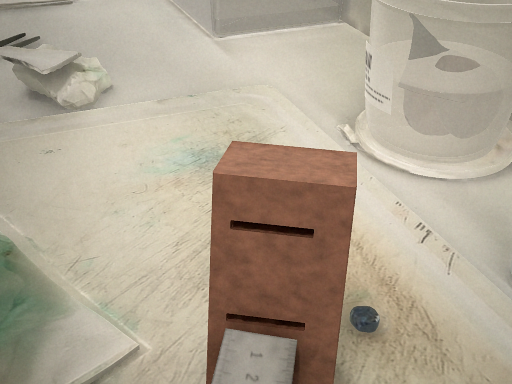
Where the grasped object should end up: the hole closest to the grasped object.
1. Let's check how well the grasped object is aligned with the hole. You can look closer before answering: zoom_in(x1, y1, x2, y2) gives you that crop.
zoom_in(190, 244, 330, 384)
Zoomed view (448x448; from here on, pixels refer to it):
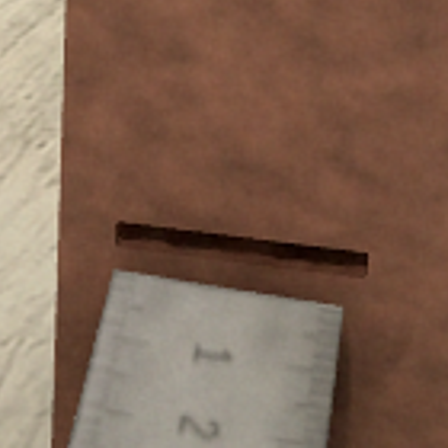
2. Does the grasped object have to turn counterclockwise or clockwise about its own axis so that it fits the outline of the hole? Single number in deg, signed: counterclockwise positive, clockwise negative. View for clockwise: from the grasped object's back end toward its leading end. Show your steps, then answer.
Across its leading end, its midline runs from x=114, y=272 to x=342, y=309
Matched to the hole, that would run from x=114, y=277 to x=342, y=304
So it's rolled about 3° clockwise
Answer: +3
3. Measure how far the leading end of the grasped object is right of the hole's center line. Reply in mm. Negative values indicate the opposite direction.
-0.3
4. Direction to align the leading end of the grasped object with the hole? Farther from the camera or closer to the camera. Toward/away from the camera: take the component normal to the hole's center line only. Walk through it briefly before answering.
Leading end at x=227, y=290, hole at x=240, y=250
Gap along the axis ≈ 1.7 mm
Pushed straight in, it lands at x=229, y=282
Its miss has a component of 33.7 px farther from the camera
Scale that way ≈ 7.85 px/mm
Offset = 33.7 / 7.85 = 4.3 mm
Answer: closer
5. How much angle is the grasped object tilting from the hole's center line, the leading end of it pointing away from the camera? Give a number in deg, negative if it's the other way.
-10
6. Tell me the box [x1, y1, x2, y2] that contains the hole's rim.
[115, 221, 368, 279]
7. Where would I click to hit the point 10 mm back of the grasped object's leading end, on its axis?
x=215, y=357
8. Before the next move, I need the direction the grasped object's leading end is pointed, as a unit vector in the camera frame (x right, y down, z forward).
[0.14, -0.51, 0.85]
